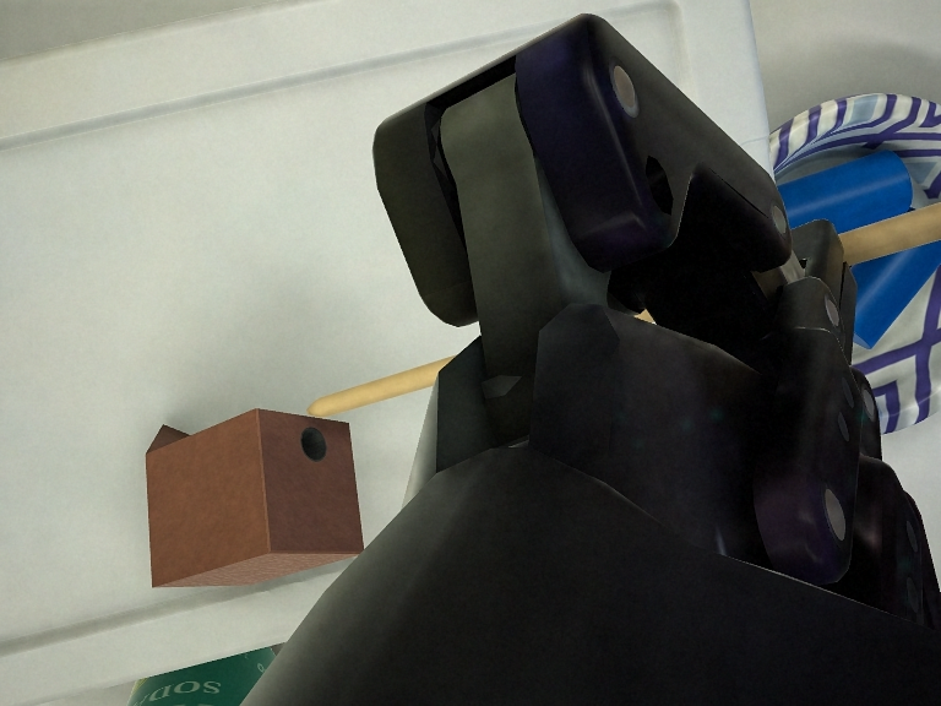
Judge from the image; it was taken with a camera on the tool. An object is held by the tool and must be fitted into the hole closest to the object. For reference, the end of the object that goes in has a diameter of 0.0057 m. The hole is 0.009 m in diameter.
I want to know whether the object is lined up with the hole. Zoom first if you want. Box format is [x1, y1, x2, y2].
[250, 340, 420, 510]
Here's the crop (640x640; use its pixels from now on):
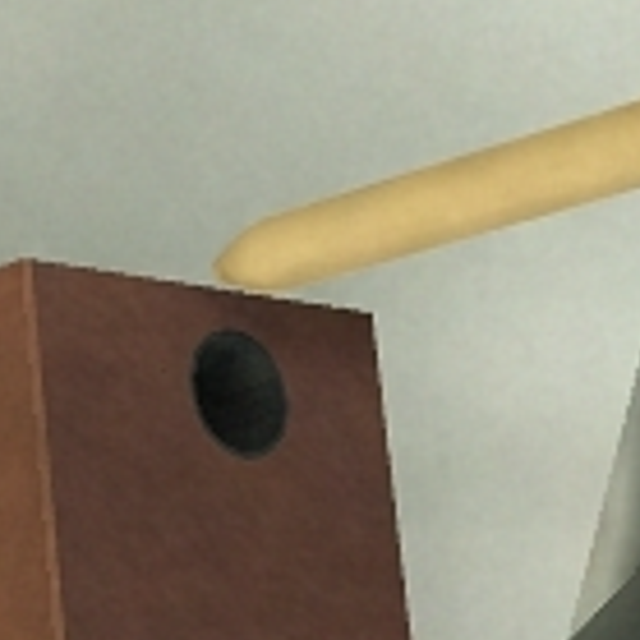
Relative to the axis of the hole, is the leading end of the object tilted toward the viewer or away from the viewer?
away
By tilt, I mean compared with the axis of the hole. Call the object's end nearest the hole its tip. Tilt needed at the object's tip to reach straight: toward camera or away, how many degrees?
Toward, 4°
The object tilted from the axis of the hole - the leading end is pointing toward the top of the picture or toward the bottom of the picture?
up
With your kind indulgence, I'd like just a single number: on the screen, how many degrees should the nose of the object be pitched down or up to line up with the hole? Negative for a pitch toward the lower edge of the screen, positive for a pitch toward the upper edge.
-4°
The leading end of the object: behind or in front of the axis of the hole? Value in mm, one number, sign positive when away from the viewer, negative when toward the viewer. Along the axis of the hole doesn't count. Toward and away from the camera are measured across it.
-3.3
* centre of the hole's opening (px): [239, 393]
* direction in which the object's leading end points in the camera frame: [-0.77, 0.24, 0.60]
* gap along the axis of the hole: 5.8 mm
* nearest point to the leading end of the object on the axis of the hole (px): [295, 373]
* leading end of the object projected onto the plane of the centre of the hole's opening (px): [167, 292]
